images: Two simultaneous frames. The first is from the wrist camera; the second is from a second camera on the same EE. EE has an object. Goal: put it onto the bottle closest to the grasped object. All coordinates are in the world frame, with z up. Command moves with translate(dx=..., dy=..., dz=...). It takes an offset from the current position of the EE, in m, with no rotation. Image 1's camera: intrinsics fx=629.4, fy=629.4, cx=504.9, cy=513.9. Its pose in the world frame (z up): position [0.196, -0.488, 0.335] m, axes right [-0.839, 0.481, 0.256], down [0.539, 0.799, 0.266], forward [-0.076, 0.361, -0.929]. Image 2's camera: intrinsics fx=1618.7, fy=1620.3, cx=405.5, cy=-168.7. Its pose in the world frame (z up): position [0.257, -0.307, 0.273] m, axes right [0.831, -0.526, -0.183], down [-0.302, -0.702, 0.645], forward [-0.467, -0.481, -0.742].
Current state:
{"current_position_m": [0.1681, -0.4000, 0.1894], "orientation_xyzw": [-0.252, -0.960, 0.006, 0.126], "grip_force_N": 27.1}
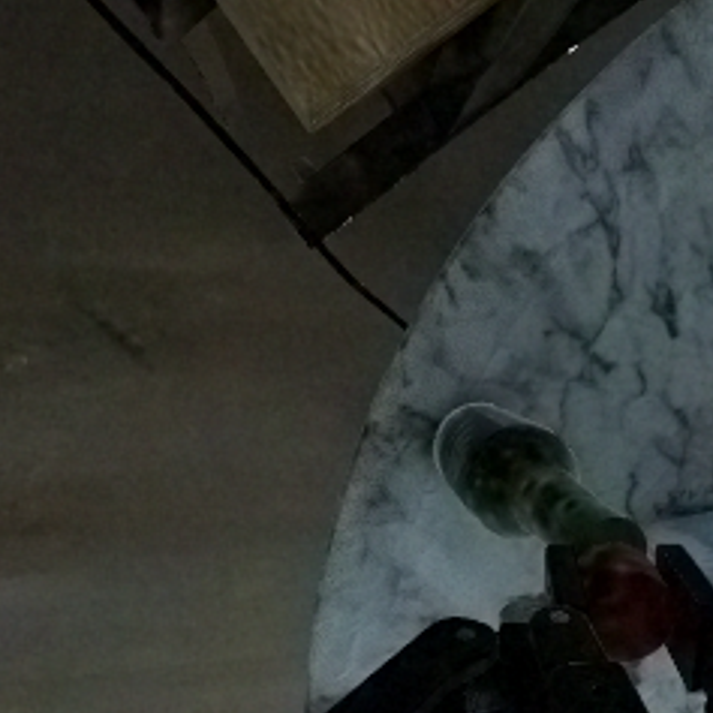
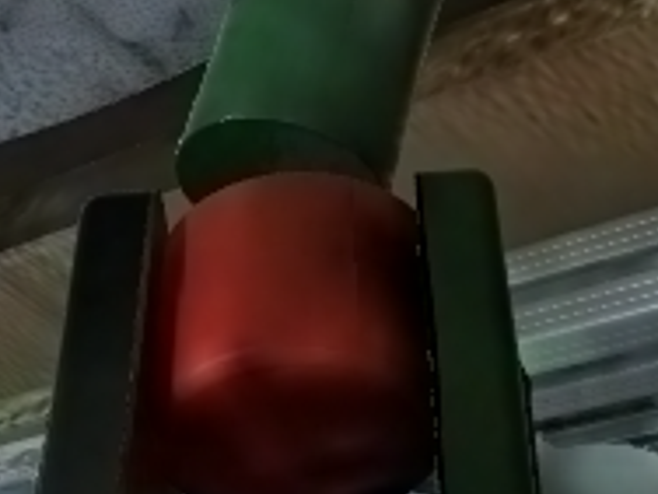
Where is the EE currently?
[0.1681, -0.4000, 0.1894]
